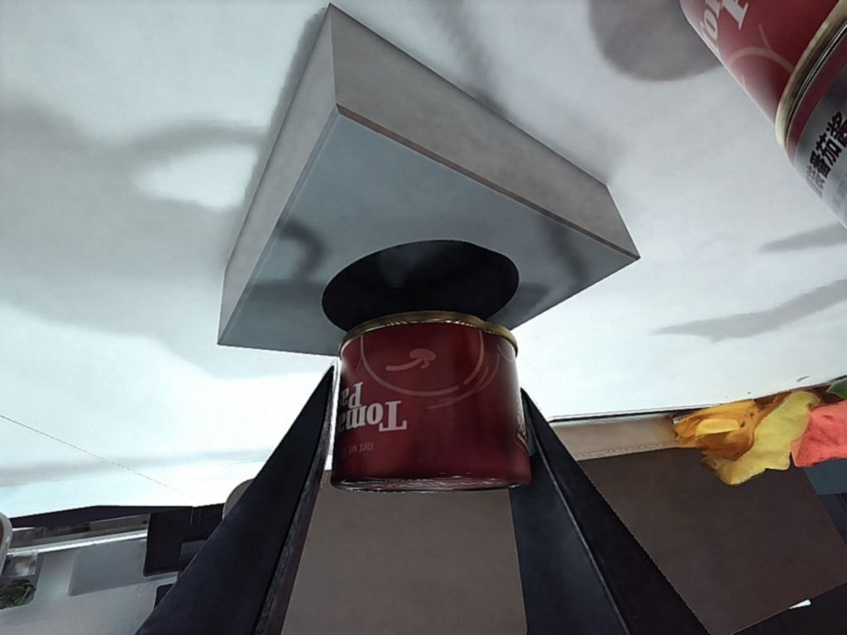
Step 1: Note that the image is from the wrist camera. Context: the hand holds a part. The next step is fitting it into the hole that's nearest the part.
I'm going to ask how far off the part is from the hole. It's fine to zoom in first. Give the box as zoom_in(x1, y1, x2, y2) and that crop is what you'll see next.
zoom_in(230, 170, 590, 530)
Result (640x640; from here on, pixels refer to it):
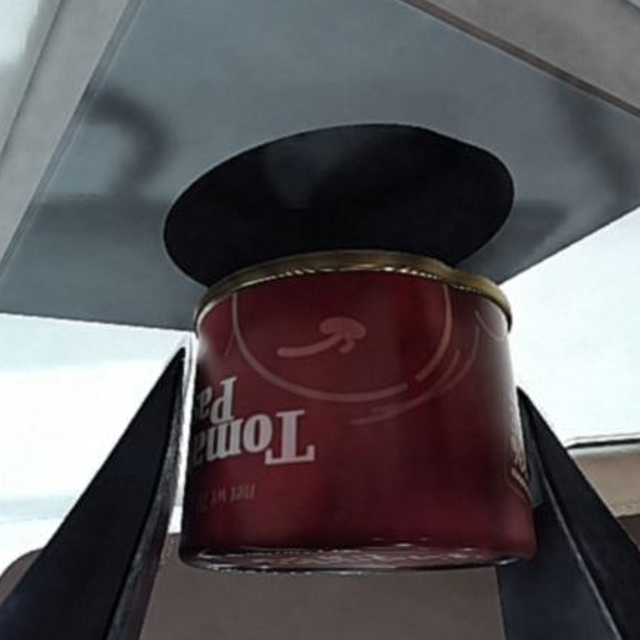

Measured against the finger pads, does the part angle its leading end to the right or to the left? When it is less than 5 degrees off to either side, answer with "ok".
ok

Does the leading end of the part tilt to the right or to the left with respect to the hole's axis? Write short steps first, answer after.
Leading end at (352, 322)
30 mm back along its center line: (356, 502)
If it were straight, that would be at (380, 500)
The difference has a component of 24.5 px to the left
At about 6.44 px/mm, that's 24.5 / 6.44 = 3.8 mm
Its back end leans asin(3.8 / 30) = 7° that way, so its leading end points to the right
=> right

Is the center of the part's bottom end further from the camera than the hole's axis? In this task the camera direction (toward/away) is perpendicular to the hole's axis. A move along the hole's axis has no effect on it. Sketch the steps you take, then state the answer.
Leading end at (352, 322), hole at (342, 233)
Gap along the axis ≈ 9.2 mm
Pushed straight in, it lands at (345, 275)
Its miss has a component of 41.6 px further from the camera
Scale that way ≈ 2.6 px/mm
Offset = 41.6 / 2.6 = 16.0 mm
=> yes

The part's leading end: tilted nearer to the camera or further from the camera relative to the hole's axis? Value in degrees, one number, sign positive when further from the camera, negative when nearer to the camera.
2

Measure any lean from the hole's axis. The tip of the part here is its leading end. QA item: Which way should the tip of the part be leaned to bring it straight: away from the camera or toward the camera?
The tip should be leaned 2° toward the camera.

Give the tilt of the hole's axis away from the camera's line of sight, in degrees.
62

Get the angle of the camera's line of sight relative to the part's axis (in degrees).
67

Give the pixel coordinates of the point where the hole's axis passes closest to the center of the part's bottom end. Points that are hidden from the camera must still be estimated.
(350, 285)

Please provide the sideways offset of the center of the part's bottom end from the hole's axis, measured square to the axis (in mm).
16.0
